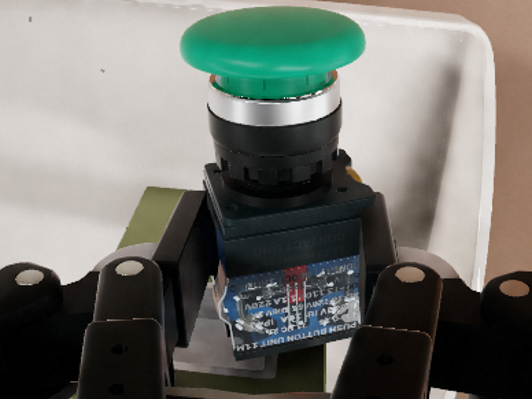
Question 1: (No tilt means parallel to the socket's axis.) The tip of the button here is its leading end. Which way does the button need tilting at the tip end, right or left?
Left
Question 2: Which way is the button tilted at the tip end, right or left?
Right
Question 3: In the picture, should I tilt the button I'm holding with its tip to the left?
Yes
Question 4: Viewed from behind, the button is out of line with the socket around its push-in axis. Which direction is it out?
Counterclockwise
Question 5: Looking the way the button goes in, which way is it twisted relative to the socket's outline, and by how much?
Counterclockwise, 19°
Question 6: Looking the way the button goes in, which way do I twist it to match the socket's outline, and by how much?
Clockwise, 19°
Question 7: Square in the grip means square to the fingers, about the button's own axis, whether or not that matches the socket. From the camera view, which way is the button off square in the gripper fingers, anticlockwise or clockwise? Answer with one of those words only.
anticlockwise
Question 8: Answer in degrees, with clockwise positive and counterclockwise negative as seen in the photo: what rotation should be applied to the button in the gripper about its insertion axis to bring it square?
+19°
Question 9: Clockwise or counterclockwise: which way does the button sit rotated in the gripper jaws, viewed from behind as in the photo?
Counterclockwise
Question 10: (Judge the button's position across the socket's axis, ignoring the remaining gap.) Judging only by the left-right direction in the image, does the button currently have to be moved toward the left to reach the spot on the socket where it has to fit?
Yes
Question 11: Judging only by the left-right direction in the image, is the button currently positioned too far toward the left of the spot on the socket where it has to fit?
No
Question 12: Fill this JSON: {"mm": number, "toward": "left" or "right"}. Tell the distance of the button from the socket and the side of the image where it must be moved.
{"mm": 21, "toward": "left"}
